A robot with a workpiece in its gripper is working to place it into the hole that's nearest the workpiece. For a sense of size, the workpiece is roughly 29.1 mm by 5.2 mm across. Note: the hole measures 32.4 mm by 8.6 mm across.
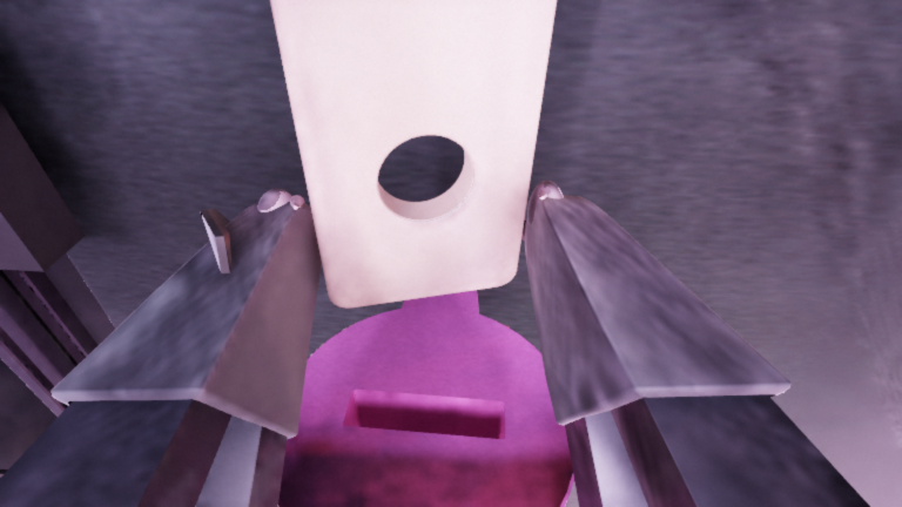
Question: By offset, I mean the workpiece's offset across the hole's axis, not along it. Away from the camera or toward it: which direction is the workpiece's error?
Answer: Away from the camera.

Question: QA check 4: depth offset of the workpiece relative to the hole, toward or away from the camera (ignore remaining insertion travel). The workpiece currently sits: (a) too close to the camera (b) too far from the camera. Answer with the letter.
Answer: b

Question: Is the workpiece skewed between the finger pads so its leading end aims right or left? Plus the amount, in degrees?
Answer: left, 2 deg

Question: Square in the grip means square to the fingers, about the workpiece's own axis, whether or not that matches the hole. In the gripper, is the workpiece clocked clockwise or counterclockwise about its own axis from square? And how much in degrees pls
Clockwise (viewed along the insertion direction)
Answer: counterclockwise, 11 deg

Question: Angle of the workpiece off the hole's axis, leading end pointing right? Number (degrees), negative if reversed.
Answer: 0

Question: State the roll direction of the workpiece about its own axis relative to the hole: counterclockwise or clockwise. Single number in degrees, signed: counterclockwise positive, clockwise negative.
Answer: +18

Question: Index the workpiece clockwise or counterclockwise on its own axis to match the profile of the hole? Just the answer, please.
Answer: clockwise

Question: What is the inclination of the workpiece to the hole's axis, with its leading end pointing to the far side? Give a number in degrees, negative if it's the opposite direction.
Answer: 0

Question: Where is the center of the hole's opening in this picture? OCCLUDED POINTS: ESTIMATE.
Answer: [425, 413]

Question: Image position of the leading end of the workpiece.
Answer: [424, 287]

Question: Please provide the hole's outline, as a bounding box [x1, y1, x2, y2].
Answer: [342, 388, 505, 439]

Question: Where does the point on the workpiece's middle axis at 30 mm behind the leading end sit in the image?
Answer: [421, 105]

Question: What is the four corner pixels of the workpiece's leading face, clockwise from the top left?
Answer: [334, 289], [502, 264], [512, 285], [336, 312]

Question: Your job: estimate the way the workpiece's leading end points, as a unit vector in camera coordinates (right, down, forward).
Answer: [-0.02, 0.77, 0.64]

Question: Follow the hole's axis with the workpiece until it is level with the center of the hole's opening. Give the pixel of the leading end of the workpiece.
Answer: [427, 408]

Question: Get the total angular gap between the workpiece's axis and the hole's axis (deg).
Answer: 0 deg
